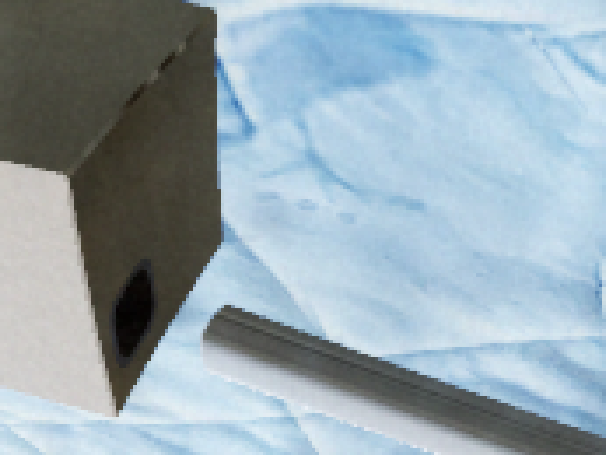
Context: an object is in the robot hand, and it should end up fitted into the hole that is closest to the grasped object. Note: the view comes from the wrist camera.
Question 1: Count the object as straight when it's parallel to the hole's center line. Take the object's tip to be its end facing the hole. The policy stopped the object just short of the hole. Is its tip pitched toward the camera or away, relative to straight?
Its tip is pitched away from the camera.

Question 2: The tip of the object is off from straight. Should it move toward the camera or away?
toward

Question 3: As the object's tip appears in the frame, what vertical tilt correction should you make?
Tip tilted down

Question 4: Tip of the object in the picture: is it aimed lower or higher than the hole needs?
higher

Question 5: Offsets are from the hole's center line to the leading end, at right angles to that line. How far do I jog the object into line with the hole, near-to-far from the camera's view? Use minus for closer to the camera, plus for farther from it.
+4 mm

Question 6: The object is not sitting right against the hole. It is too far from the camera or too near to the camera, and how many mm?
Too near to the camera, by 4 mm.

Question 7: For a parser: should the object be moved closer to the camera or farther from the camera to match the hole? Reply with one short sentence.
It should be moved farther from the camera.
